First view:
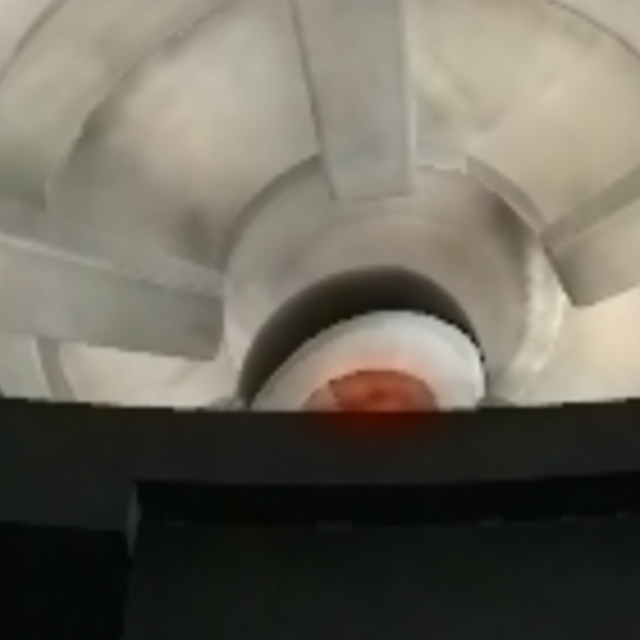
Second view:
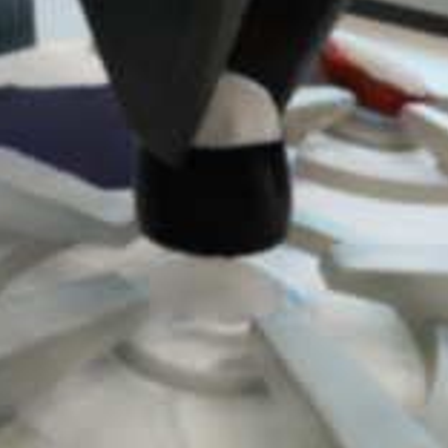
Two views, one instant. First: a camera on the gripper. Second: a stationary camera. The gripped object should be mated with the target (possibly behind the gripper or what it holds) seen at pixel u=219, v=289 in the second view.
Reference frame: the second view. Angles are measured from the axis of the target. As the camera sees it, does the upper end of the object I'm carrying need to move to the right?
Yes

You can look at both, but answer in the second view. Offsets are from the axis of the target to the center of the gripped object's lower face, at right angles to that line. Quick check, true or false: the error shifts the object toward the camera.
True

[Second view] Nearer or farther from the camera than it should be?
nearer

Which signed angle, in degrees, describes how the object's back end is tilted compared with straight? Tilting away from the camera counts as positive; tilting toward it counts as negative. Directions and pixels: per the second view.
+8.6°

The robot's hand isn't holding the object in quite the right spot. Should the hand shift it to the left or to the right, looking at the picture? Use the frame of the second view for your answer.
It should shift it to the right.

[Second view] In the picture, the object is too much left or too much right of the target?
Too much left
